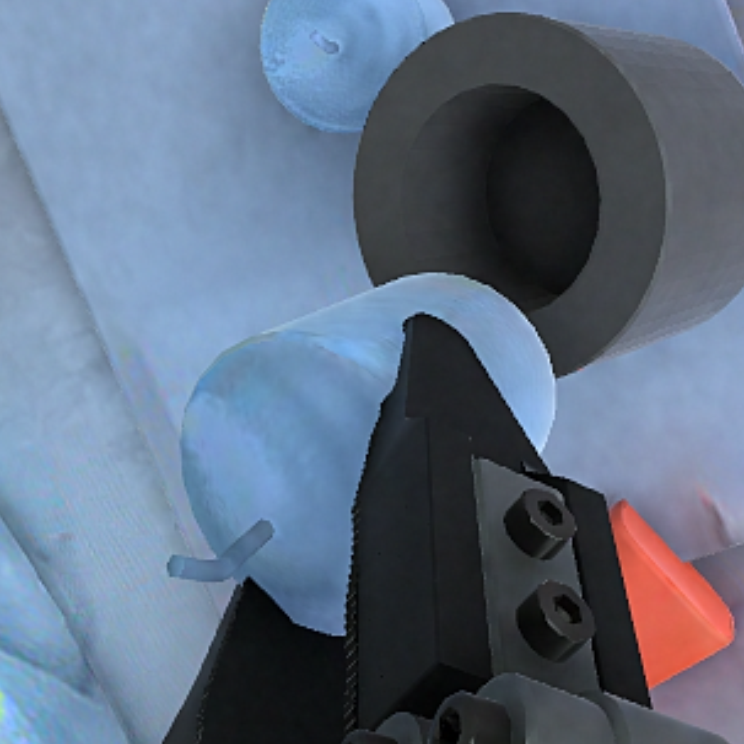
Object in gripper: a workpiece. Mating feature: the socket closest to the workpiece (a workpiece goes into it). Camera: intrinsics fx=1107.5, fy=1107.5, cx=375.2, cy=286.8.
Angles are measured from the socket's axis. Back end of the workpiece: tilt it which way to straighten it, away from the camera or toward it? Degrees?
Away from the camera, 7°

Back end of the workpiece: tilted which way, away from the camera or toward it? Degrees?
Toward the camera, 7°

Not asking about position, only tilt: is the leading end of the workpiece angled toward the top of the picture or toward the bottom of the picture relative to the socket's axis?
up

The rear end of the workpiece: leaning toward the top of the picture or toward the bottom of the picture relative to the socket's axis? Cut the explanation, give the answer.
down

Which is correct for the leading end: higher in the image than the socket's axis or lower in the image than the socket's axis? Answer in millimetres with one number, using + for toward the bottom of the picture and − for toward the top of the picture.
26

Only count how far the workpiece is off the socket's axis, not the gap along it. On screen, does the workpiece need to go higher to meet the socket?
Yes

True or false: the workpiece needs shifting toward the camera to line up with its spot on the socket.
False

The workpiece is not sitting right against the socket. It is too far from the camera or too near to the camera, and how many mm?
Too near to the camera, by 2 mm.
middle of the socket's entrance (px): (494, 202)
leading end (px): (452, 379)
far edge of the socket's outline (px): (403, 225)
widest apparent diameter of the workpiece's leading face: 227 px
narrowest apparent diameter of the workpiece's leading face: 191 px
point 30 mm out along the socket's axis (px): (383, 213)
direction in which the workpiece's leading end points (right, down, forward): [0.48, -0.25, 0.84]
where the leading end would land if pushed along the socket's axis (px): (534, 353)
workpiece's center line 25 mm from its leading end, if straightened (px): (343, 413)
